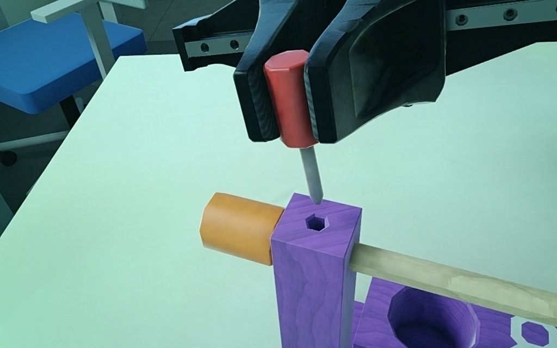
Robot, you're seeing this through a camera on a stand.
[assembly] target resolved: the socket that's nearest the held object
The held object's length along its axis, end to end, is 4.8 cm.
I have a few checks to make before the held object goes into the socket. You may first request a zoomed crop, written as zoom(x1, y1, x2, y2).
zoom(250, 130, 410, 290)
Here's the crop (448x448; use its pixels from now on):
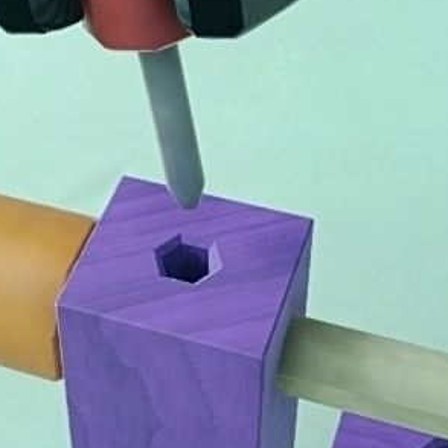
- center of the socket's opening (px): (187, 259)
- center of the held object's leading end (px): (190, 205)
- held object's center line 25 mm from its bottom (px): (150, 14)
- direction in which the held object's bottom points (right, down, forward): [0.21, 0.81, 0.54]
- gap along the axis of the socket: 6 mm
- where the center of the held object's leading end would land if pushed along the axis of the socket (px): (190, 243)
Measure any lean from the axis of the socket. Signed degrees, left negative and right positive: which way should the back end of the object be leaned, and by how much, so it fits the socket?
+9°
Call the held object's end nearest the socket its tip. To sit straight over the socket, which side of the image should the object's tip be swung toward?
Left
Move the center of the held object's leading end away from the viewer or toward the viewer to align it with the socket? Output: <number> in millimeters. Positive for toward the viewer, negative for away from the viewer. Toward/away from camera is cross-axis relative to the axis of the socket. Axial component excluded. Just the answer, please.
3
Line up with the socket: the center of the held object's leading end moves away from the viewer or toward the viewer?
toward
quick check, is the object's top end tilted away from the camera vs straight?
yes
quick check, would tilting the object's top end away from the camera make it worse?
yes
